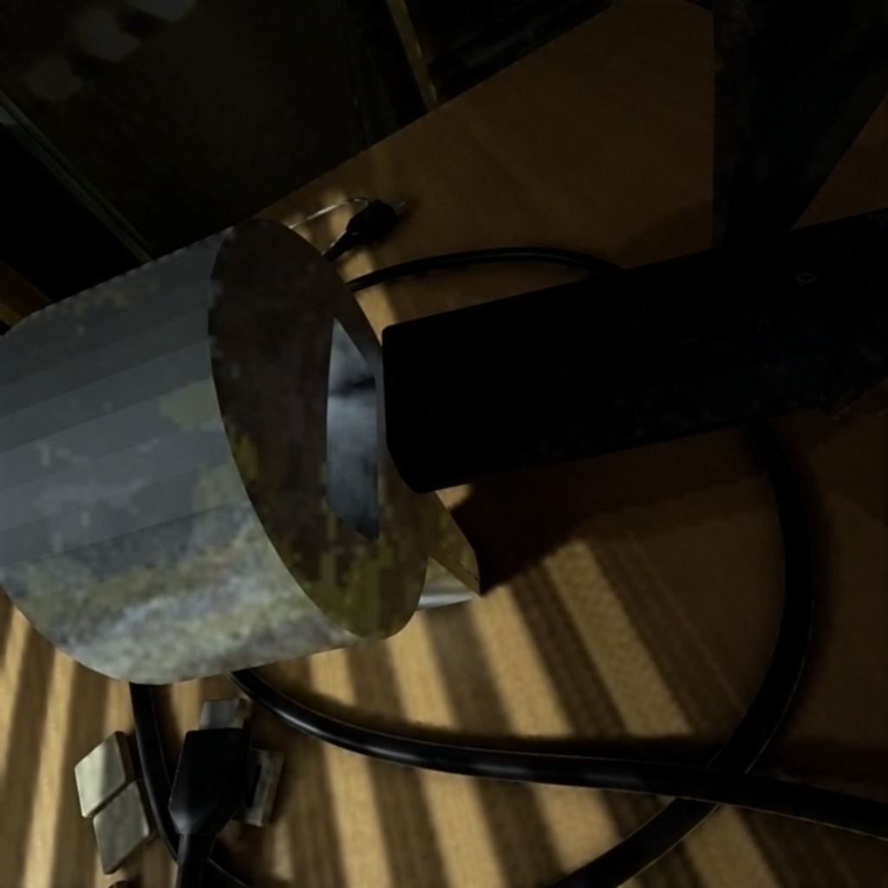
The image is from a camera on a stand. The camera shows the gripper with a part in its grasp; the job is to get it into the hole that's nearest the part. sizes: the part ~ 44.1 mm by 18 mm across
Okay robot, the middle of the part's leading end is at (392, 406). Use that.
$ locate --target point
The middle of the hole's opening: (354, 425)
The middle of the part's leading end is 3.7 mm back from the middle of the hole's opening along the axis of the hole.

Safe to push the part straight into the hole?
No. Tilt the part's back end 4.6 degrees toward the top of the picture and 8.9 degrees to the near side, pivoting on its leading end. Roll it 8.7 degrees counterclockwise, as seen from its back end. Move the part 1 mm toward the bottom of the picture and 17 mm to the near side. Then push it straight in.

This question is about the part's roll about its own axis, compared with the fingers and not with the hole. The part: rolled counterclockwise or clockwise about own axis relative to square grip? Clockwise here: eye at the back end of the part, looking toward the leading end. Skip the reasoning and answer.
clockwise
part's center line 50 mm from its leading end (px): (606, 357)
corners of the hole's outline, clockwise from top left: (332, 312), (375, 374), (379, 551), (322, 502)
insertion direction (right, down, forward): [-0.94, 0.27, 0.22]
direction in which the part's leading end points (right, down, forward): [-0.97, 0.22, 0.06]
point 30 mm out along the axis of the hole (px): (496, 381)
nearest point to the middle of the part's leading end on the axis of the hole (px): (370, 420)
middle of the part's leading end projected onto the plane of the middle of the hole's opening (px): (378, 411)
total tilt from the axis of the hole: 10.0 degrees
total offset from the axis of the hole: 17 mm
